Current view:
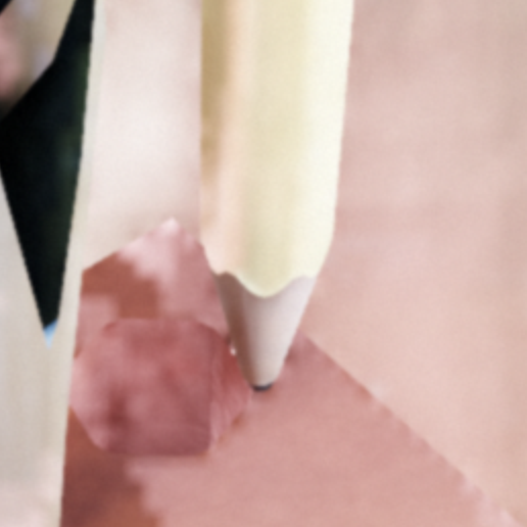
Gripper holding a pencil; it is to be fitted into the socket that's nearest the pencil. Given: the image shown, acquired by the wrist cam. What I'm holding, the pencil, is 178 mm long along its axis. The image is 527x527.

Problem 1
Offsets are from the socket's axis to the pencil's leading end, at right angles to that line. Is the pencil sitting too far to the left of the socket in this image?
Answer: No
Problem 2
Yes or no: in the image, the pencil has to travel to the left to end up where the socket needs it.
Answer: Yes
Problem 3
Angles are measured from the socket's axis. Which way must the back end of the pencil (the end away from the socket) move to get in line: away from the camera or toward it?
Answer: Away from the camera
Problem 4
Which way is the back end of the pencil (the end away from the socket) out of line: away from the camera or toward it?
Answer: Toward it
